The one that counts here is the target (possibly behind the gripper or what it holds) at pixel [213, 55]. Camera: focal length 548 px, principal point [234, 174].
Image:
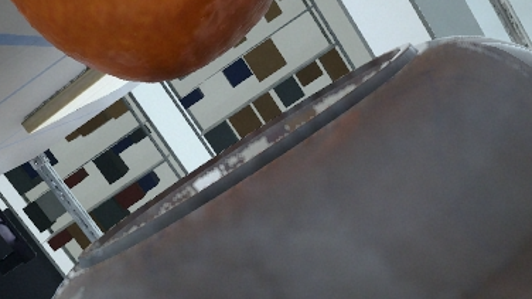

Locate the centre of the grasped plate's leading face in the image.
[239, 148]
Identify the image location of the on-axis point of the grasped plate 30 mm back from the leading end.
[297, 238]
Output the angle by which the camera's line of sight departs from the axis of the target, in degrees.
89°
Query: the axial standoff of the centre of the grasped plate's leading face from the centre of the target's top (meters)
0.025 m
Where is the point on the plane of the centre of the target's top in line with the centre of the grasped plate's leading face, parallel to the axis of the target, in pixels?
[188, 73]
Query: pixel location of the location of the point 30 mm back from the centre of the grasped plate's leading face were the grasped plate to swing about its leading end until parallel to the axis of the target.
[298, 234]
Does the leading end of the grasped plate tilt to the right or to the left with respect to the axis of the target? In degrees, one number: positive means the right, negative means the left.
1
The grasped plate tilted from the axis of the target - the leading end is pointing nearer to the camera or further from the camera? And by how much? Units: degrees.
further, 5°
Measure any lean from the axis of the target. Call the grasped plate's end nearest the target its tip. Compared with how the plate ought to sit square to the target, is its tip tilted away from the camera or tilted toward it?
Away from the camera
